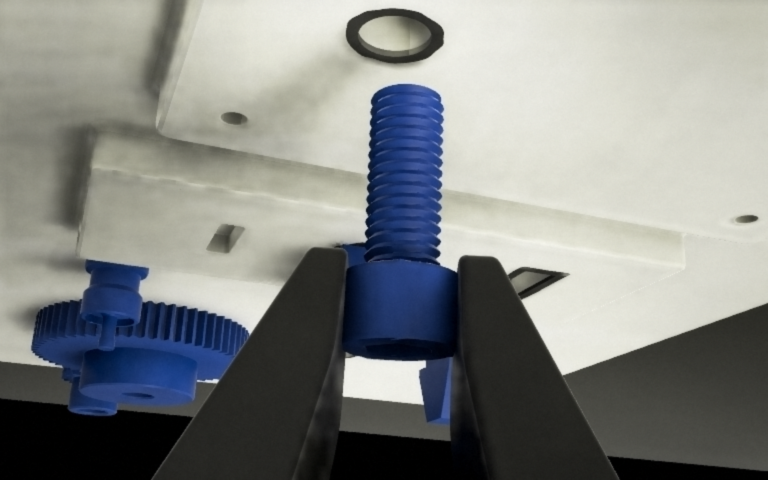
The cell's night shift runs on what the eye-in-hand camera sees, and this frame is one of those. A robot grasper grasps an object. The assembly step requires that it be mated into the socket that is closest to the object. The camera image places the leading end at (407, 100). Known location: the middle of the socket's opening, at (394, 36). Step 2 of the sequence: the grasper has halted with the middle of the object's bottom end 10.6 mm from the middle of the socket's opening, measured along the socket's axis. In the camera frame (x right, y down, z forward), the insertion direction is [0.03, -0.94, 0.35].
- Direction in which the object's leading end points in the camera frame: [0.04, -0.96, 0.29]
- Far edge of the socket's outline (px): (394, 56)
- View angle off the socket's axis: 57°
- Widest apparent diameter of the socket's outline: 74 px
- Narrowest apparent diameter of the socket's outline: 41 px
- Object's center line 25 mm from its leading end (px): (400, 319)
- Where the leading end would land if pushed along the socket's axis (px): (409, 19)
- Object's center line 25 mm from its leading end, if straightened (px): (401, 316)
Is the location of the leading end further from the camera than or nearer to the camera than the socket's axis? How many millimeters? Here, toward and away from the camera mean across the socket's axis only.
Nearer, 4 mm
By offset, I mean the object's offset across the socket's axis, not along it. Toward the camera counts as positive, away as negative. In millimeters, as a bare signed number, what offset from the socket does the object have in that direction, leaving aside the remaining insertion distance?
4
